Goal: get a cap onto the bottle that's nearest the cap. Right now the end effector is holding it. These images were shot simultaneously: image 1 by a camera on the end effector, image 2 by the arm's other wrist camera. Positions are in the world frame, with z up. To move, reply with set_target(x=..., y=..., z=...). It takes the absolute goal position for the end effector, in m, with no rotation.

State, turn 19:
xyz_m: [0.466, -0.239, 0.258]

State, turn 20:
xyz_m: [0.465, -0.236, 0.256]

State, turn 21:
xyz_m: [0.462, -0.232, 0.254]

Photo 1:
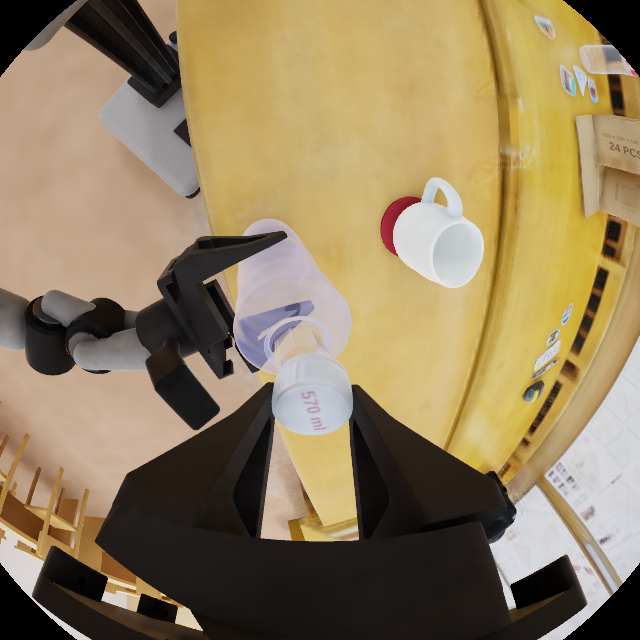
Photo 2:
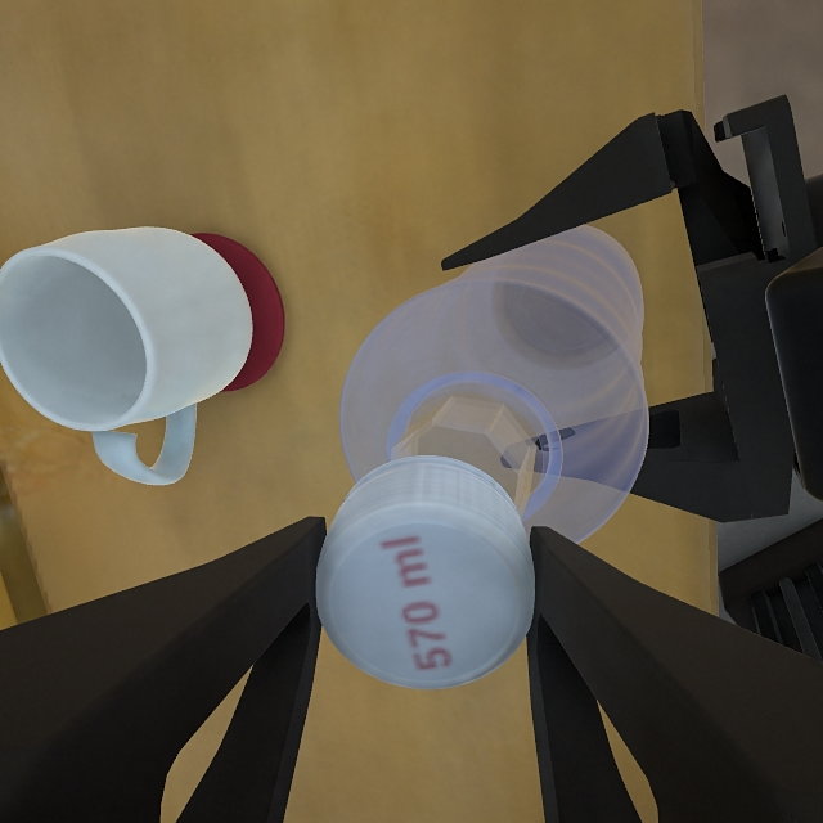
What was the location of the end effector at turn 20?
[0.465, -0.236, 0.256]
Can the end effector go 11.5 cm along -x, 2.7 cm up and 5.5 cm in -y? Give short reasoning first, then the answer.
Now at [0.462, -0.232, 0.254]
Move by [-0.115, -0.055, 0.027]
x: 0.462 - 0.115 = 0.347
y: -0.232 - 0.055 = -0.287
z: 0.254 + 0.027 = 0.281
Answer: set_target(x=0.347, y=-0.287, z=0.281)
